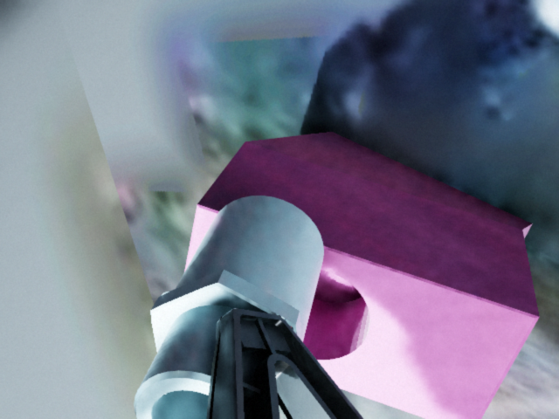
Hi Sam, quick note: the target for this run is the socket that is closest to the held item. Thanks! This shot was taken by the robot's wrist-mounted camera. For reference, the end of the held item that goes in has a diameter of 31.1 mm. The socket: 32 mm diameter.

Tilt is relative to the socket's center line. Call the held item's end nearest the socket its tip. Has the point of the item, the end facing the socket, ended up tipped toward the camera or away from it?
Toward the camera

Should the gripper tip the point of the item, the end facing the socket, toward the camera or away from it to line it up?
Away from it

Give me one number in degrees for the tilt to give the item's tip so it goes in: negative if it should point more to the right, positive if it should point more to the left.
-3°

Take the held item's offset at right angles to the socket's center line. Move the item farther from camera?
Yes

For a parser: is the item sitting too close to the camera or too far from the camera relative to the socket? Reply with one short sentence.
It is too close to the camera.

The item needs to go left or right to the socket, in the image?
Right

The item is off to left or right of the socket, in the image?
Left

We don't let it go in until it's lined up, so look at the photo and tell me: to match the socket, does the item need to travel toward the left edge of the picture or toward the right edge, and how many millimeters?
Toward the right edge, 19.4 mm
